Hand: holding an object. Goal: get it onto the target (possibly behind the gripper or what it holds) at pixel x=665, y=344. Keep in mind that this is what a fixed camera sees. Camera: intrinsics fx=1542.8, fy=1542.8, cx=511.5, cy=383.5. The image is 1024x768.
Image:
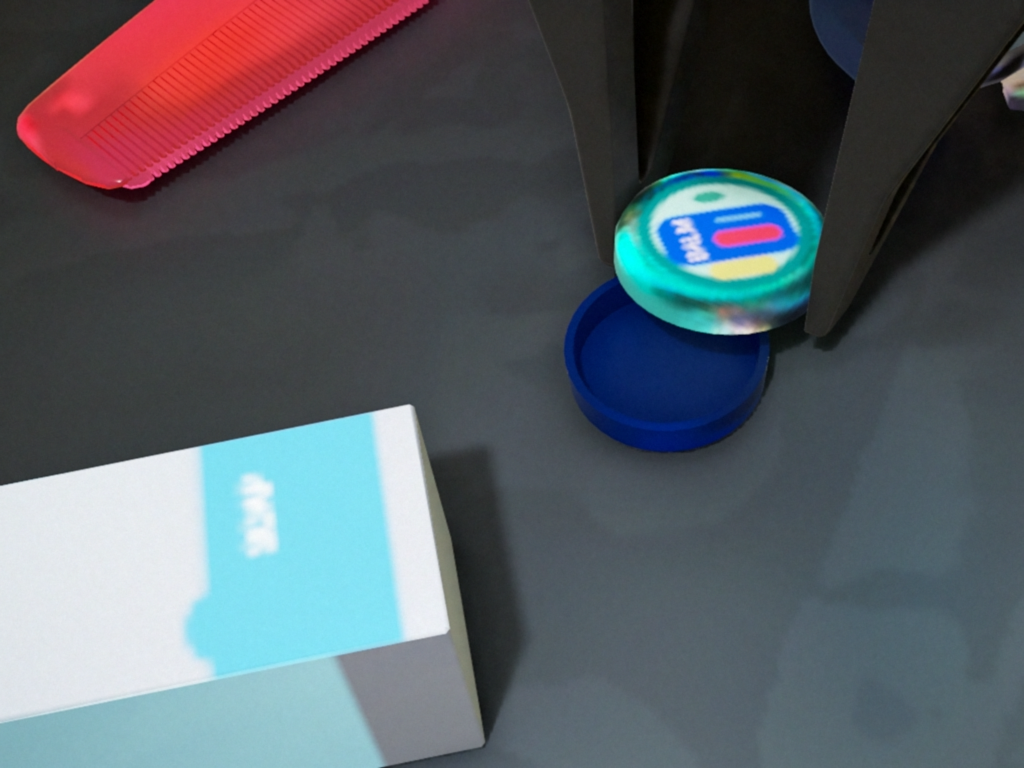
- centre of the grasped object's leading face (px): (721, 260)
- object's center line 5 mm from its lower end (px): (723, 237)
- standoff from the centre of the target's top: 0.0072 m
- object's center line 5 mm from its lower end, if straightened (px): (721, 241)
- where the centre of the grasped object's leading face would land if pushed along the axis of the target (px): (721, 287)
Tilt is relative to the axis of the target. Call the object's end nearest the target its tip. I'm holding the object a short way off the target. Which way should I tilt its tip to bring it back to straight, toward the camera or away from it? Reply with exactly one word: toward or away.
away
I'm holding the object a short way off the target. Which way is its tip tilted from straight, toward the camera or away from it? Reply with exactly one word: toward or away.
toward
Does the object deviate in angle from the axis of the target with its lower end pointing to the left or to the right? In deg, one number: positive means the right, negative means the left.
-4.8
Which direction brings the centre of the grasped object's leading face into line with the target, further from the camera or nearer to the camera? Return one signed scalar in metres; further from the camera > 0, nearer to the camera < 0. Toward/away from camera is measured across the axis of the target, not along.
-0.0122
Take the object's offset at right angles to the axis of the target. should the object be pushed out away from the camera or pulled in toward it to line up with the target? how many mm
pulled in toward the camera, 12.2 mm
